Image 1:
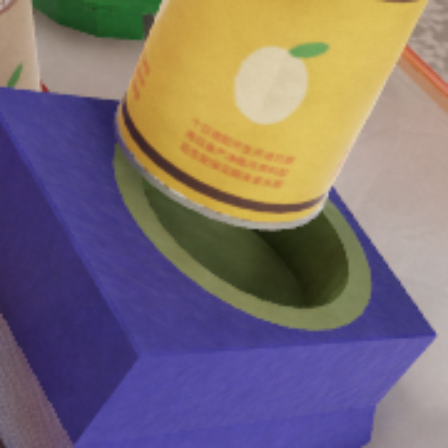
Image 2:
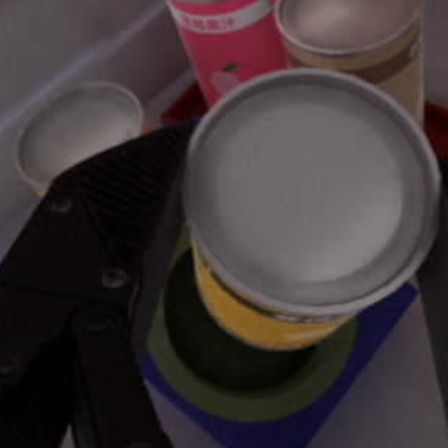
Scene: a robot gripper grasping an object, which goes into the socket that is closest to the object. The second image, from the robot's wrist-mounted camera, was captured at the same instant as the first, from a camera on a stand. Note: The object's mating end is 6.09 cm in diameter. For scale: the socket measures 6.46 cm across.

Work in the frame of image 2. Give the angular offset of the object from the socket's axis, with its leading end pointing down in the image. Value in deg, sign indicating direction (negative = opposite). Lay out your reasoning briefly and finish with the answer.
Leading end at (277, 264)
50 mm back along its center line: (291, 229)
If it were straight, that would be at (300, 255)
The difference has a component of 26.8 px up in the image
At about 3.41 px/mm, that's 26.8 / 3.41 = 7.9 mm
Its back end leans asin(7.9 / 50) = 9° that way, so its leading end points down in the image
=> +9
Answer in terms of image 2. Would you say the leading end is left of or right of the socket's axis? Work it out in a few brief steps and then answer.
Leading end at (277, 264), socket at (249, 307)
Gap along the axis ≈ 5.9 mm
Pushed straight in, it lands at (275, 265)
Its miss has a component of 26.7 px right
Scale that way ≈ 2.68 px/mm
Offset = 26.7 / 2.68 = 10.0 mm
=> right
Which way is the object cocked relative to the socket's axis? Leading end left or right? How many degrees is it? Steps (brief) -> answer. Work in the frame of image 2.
Leading end at (277, 264)
50 mm back along its center line: (291, 229)
If it were straight, that would be at (300, 255)
The difference has a component of 7.4 px left
At about 3.38 px/mm, that's 7.4 / 3.38 = 2.2 mm
Its back end leans asin(2.2 / 50) = 3° that way, so its leading end points right
=> right, 3°
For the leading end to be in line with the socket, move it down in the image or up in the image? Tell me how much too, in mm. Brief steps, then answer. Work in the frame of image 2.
Leading end at (277, 264), socket at (249, 307)
Gap along the axis ≈ 5.9 mm
Pushed straight in, it lands at (275, 265)
Its miss has a component of 41.8 px up in the image
Scale that way ≈ 2.74 px/mm
Offset = 41.8 / 2.74 = 15.3 mm
=> down, 15.3 mm
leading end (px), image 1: (223, 155)
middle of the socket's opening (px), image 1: (248, 218)
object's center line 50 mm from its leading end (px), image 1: (293, 3)
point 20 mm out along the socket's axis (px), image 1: (287, 166)
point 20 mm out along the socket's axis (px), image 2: (255, 307)
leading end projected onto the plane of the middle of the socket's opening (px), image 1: (212, 171)
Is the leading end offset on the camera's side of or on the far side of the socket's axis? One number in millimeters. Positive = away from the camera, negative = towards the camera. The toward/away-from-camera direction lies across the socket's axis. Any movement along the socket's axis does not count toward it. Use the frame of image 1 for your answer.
+9.5
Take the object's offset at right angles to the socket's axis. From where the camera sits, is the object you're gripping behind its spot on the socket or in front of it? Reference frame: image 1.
Behind
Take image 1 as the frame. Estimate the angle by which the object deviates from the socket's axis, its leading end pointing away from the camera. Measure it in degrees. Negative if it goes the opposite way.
+3
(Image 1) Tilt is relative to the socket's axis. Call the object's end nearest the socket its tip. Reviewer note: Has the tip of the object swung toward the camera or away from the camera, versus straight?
The tip has swung 3° away from the camera.
